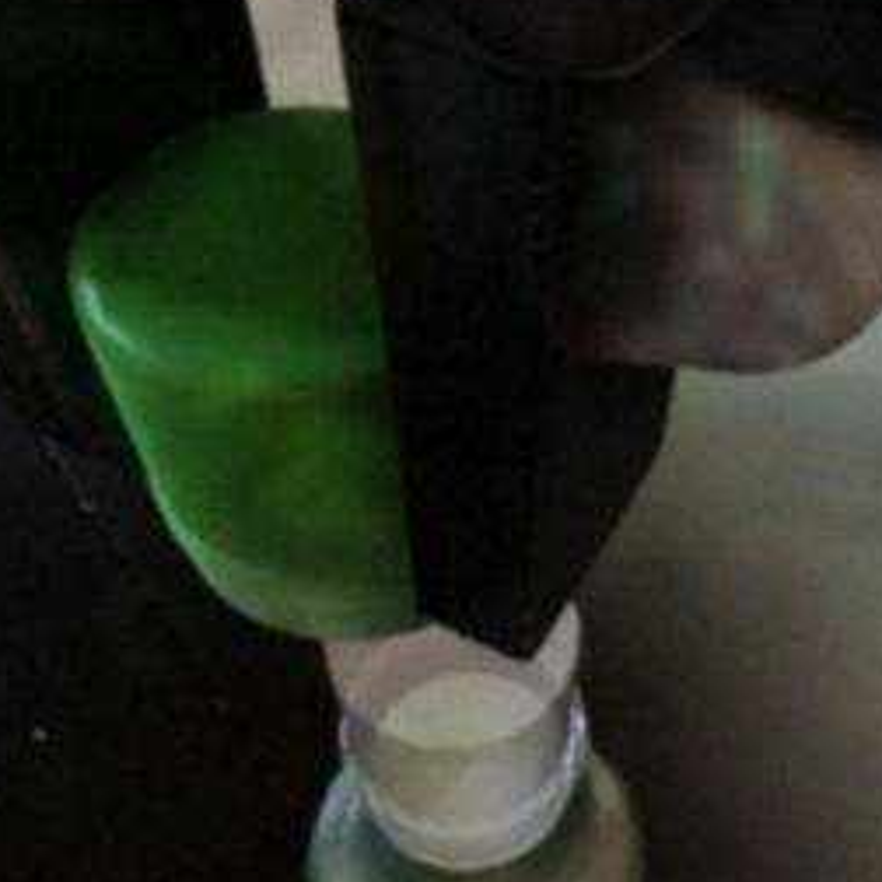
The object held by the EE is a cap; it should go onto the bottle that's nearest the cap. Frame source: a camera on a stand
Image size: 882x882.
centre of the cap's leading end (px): (364, 496)
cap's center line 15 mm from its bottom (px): (332, 338)
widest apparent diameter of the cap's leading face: 352 px
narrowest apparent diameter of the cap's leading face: 268 px
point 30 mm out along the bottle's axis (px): (427, 380)
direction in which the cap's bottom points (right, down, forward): [-0.09, 0.53, 0.84]
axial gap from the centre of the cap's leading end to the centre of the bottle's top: 12.6 mm
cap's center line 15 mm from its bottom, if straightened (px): (332, 348)
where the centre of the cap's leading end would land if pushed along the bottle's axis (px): (384, 584)

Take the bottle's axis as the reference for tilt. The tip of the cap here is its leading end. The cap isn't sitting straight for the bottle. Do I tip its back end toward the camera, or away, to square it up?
Toward

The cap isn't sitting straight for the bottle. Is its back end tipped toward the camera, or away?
Away

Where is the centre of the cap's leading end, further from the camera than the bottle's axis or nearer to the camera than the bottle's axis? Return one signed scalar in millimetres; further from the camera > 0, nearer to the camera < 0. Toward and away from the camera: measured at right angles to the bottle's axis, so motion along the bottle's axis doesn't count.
5.5

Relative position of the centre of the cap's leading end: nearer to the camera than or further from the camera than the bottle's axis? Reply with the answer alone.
further
